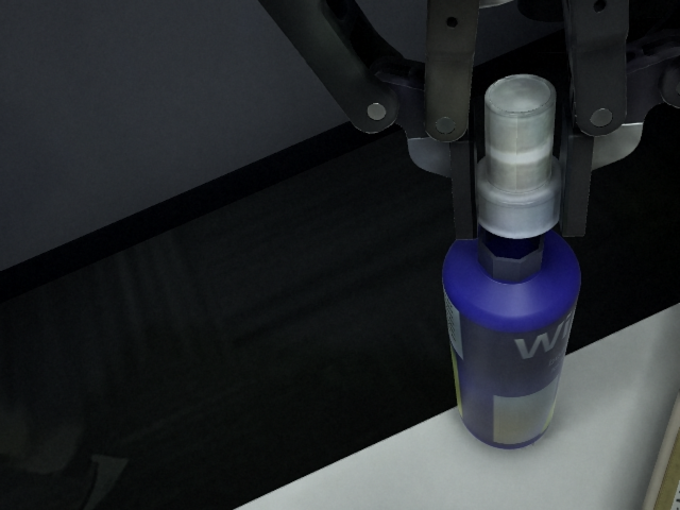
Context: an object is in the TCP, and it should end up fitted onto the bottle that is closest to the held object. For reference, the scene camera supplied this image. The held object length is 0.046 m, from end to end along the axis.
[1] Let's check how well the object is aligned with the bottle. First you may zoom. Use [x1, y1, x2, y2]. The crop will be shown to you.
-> [350, 70, 620, 340]
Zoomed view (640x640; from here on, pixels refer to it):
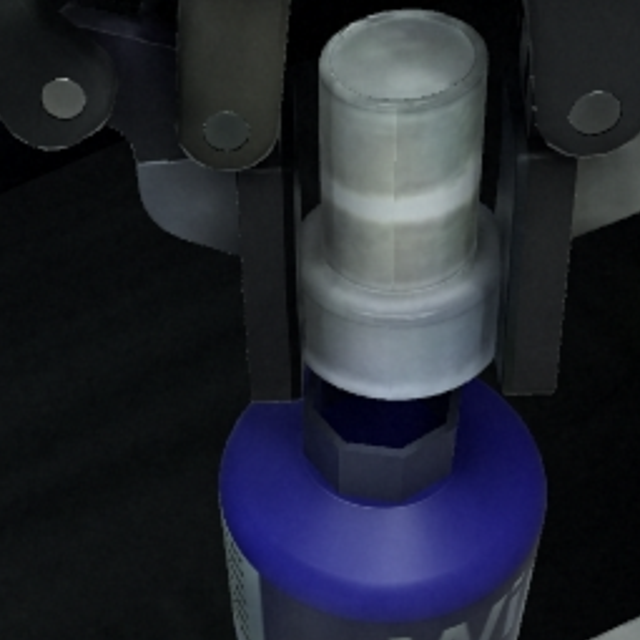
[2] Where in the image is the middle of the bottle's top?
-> (382, 393)
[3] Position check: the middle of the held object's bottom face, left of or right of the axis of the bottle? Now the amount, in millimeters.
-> 1 mm right
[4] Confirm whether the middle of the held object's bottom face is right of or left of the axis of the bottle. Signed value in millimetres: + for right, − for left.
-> 1
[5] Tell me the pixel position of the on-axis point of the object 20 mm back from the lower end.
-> (398, 217)
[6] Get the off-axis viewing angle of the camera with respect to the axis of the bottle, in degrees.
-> 37
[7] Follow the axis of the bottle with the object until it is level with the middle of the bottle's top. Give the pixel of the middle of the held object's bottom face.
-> (392, 379)
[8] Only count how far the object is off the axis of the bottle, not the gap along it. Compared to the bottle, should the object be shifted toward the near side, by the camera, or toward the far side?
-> Toward the near side, 3 mm.
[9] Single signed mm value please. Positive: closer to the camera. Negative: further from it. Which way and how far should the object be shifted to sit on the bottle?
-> 3
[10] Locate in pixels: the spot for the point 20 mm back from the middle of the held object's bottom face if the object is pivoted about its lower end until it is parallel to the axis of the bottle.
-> (402, 224)
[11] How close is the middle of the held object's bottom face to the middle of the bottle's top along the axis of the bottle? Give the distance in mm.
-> 13 mm
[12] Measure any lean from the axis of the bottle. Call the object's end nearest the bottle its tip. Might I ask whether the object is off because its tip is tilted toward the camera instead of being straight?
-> Yes
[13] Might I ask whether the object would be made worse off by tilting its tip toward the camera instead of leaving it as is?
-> Yes
